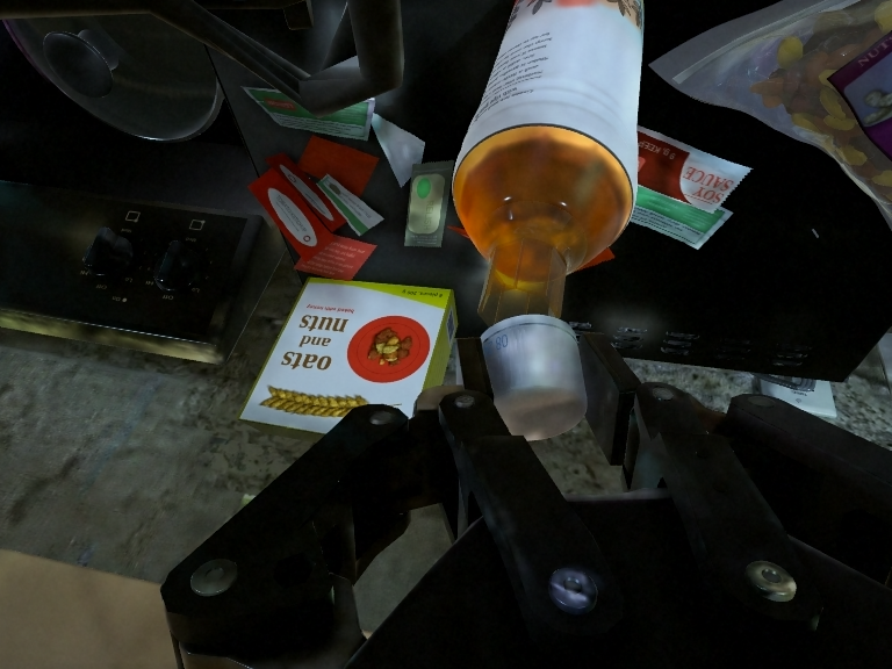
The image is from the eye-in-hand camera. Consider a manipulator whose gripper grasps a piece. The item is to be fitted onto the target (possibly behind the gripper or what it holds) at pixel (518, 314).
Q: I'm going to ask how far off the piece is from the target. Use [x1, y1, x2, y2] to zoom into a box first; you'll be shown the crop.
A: [390, 210, 610, 430]
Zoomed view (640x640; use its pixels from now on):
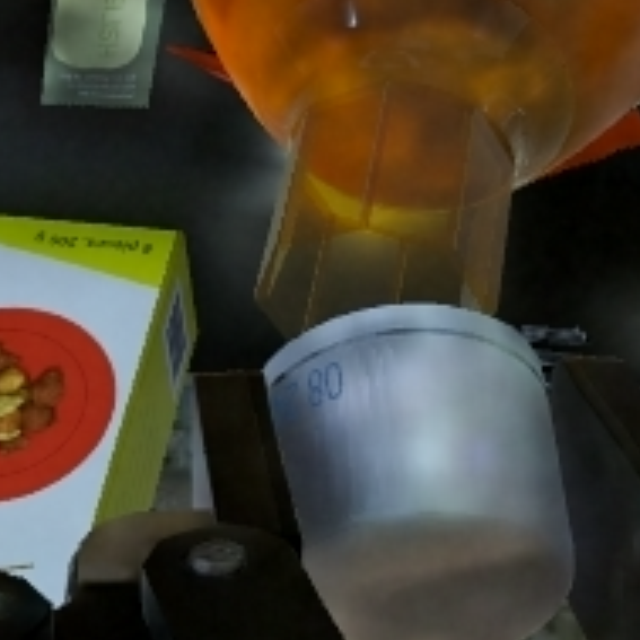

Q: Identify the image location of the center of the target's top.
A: x=372, y=305

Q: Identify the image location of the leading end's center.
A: x=395, y=400

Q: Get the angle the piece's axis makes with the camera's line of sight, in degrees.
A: 52°

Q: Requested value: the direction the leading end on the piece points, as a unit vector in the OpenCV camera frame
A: [-0.02, -0.77, 0.64]

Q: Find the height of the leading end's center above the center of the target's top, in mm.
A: 7.9 mm

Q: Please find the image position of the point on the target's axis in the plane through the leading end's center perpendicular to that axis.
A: x=363, y=363

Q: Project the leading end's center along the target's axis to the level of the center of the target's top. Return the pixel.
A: x=403, y=342

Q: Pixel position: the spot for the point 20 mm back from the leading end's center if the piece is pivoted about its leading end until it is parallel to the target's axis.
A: x=371, y=563

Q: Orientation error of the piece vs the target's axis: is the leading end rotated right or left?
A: Left

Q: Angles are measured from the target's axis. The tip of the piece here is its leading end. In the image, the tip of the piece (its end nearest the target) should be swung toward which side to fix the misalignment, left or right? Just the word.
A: right

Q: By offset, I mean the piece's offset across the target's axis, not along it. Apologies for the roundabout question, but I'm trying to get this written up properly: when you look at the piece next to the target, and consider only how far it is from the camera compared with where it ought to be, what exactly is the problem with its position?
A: It's too far from the camera

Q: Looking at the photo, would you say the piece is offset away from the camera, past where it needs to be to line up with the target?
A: Yes

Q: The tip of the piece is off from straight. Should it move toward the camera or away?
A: toward

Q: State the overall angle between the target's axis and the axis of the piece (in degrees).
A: 13°

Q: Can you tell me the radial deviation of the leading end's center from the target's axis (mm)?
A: 6.7 mm
